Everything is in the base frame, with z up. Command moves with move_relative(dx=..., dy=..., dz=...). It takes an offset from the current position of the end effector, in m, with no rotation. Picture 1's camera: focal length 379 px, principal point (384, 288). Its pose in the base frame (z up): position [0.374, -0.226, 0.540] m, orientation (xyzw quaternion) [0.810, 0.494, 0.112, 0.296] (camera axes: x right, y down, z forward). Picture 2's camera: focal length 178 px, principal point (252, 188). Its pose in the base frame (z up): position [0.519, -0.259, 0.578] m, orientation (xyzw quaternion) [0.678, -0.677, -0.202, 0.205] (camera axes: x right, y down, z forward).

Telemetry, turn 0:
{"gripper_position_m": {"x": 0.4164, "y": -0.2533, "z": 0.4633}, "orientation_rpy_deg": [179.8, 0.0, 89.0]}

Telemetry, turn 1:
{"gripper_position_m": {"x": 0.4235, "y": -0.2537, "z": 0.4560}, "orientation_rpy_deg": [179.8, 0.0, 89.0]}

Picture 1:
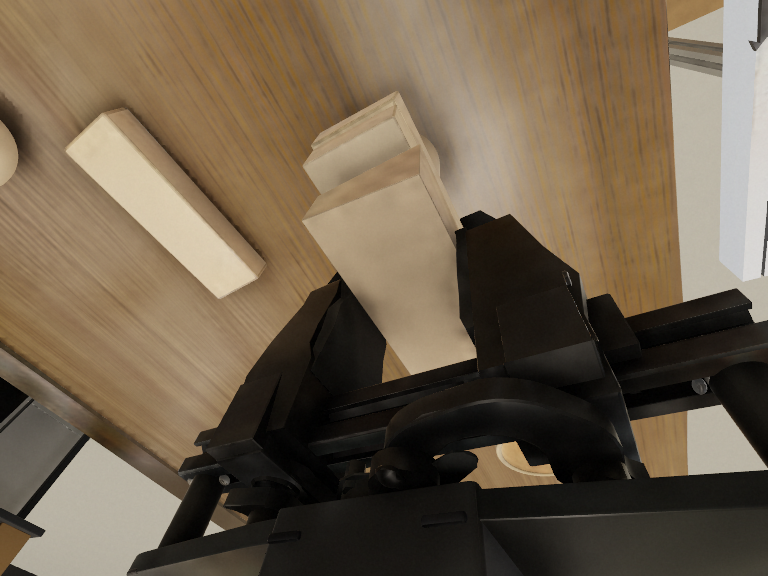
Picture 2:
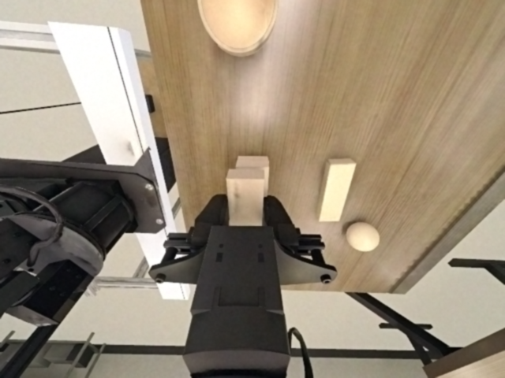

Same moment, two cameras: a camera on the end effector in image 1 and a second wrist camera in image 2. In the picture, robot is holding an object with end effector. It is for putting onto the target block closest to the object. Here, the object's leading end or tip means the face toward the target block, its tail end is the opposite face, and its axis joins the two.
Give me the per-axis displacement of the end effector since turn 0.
{"x": 0.0071, "y": -0.0004, "z": -0.0073}

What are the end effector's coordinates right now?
{"x": 0.4235, "y": -0.2537, "z": 0.4560}

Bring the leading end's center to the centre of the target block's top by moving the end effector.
move_relative(dx=-0.0061, dy=-0.0053, dz=-0.0156)
